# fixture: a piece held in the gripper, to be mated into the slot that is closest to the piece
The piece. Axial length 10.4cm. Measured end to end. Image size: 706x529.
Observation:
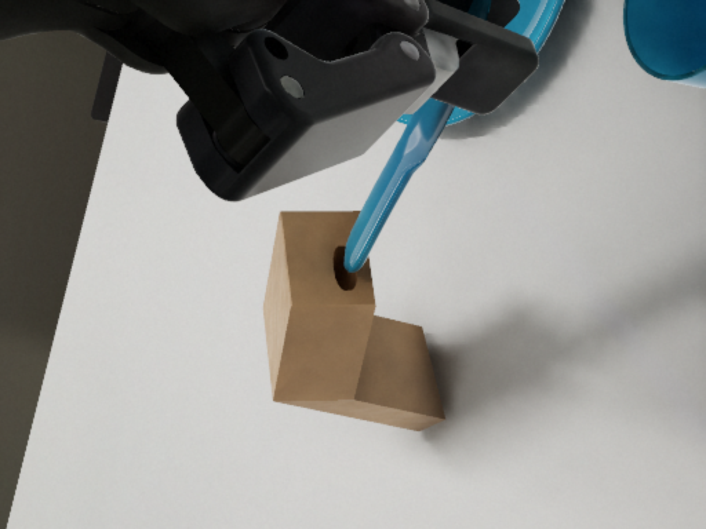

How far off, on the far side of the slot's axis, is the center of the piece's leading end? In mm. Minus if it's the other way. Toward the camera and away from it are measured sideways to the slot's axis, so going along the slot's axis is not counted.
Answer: 0

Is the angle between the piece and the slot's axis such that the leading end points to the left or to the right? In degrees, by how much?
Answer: 11° left

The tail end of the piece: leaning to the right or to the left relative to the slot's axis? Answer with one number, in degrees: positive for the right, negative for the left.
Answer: 11

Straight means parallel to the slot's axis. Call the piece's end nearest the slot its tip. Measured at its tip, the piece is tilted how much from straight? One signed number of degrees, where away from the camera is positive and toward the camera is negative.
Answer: -4°

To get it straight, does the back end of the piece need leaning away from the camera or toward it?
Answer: Toward the camera

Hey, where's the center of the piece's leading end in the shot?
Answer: x=347, y=265

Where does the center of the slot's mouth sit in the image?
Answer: x=344, y=268

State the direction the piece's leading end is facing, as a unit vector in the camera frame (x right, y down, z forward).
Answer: [-0.32, 0.60, 0.73]

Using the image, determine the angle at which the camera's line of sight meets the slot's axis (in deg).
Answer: 38

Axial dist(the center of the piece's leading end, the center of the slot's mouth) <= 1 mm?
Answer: Yes

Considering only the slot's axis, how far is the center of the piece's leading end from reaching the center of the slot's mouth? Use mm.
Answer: 1 mm

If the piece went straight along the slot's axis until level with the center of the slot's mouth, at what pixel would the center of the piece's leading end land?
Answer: x=347, y=267
